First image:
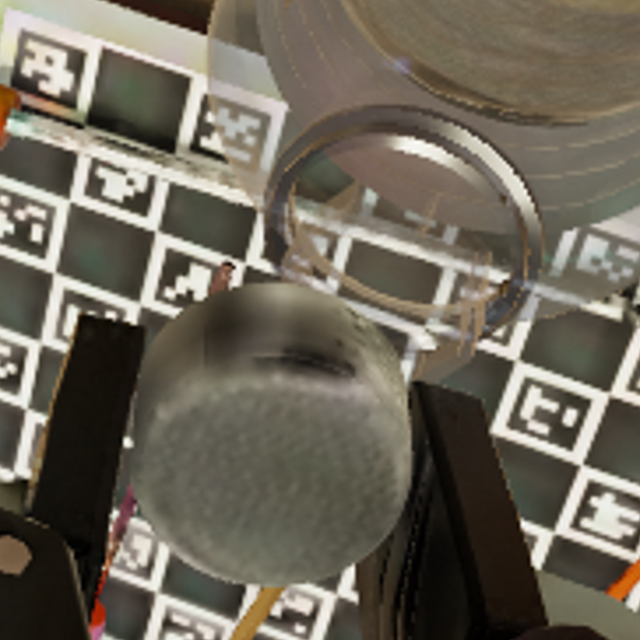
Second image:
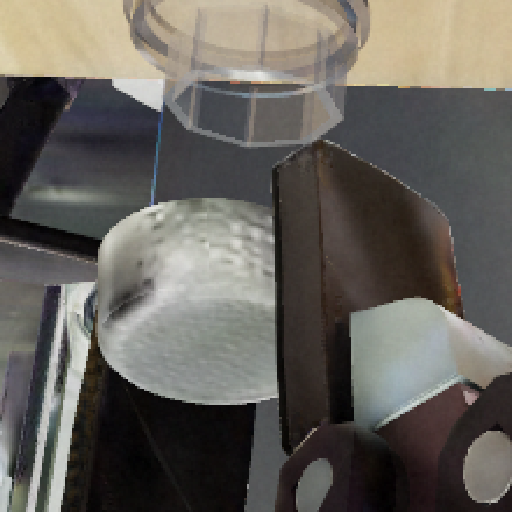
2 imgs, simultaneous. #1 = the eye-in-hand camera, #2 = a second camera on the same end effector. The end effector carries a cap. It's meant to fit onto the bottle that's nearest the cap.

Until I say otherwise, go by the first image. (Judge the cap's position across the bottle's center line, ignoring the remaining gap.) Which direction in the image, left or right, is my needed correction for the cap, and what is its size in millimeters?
Right, 5.9 mm
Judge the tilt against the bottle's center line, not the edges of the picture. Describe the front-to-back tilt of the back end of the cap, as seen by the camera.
Leaning toward the camera
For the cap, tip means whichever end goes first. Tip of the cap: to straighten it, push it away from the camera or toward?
Toward
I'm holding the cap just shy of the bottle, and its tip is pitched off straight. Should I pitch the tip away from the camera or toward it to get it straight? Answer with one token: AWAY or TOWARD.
TOWARD
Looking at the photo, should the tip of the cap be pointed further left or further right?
It should be pointed further right.
